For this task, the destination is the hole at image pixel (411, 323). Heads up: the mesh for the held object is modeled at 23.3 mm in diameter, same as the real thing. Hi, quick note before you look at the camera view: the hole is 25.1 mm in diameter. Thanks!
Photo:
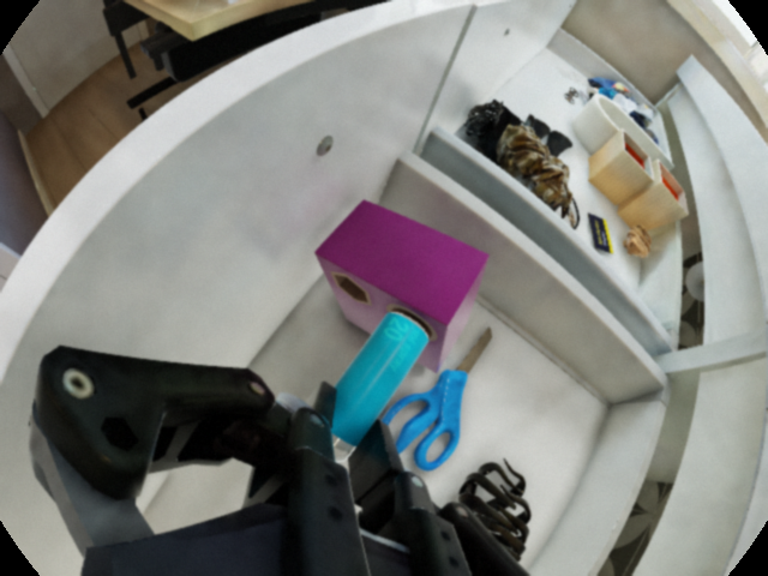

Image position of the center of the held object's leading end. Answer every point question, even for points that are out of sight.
(409, 324)
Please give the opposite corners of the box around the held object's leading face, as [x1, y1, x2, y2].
[389, 310, 429, 338]
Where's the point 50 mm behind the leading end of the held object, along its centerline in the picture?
(346, 414)
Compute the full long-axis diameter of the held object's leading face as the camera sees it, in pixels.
47 px
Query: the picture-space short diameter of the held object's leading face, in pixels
14 px
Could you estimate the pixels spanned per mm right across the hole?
1.9
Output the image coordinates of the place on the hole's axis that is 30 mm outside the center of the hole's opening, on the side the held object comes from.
(378, 370)
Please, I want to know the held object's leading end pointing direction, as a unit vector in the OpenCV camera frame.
[0.56, -0.75, 0.35]
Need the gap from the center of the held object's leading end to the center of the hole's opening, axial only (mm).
6.6 mm
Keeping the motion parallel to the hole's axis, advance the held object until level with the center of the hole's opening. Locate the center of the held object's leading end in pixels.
(416, 314)
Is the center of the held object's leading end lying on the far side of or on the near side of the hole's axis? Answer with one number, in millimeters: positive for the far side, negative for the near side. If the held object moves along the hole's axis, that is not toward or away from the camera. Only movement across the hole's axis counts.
-15.7
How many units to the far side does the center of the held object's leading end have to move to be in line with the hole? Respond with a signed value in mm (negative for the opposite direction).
15.7
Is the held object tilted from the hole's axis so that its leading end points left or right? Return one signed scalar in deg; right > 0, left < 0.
0
